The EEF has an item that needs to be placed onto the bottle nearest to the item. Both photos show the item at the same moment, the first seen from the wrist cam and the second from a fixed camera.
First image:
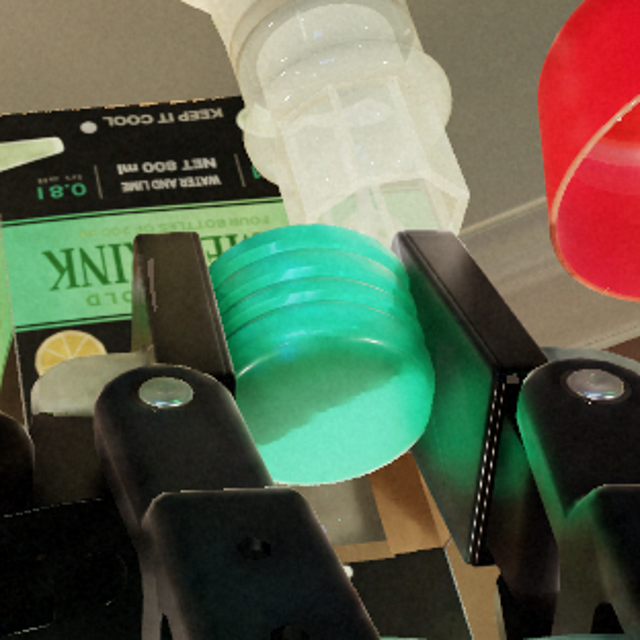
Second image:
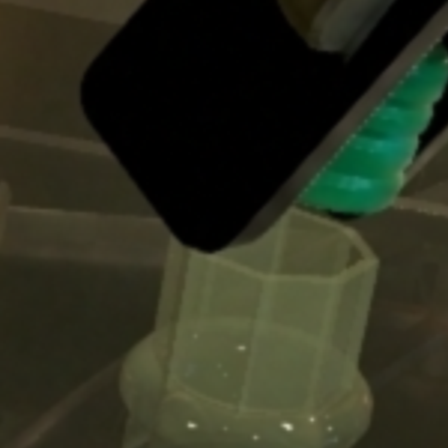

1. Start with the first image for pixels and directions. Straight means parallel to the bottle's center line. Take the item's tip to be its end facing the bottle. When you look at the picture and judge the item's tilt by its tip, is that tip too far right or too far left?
The tip is too far right.

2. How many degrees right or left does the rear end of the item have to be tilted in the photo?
3° right.

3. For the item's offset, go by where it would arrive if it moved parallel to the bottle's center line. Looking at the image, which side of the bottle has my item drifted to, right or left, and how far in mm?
Left, 11.7 mm

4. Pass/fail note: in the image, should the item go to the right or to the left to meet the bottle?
To the right

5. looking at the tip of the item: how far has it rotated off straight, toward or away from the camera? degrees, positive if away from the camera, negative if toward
+11°

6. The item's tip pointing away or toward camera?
away

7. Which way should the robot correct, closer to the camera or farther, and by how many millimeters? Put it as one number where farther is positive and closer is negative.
-3.3 mm

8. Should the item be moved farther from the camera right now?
No

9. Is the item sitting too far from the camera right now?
Yes
